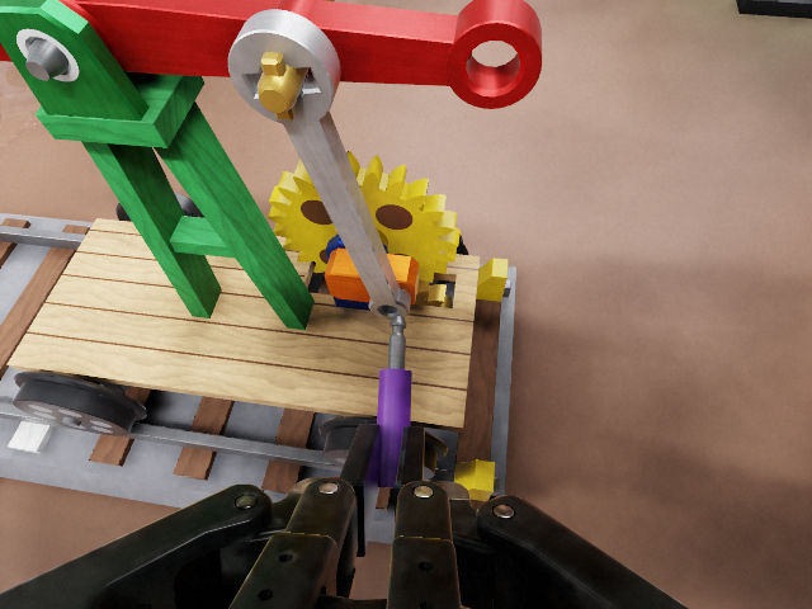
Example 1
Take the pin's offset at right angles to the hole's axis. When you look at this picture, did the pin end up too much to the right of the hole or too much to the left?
right
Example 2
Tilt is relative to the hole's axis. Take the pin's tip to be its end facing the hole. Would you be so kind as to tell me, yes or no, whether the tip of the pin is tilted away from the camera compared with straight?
No
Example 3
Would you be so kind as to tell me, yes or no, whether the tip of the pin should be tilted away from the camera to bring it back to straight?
Yes
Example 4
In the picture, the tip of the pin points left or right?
left
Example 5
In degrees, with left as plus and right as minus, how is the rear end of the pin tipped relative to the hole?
-8°
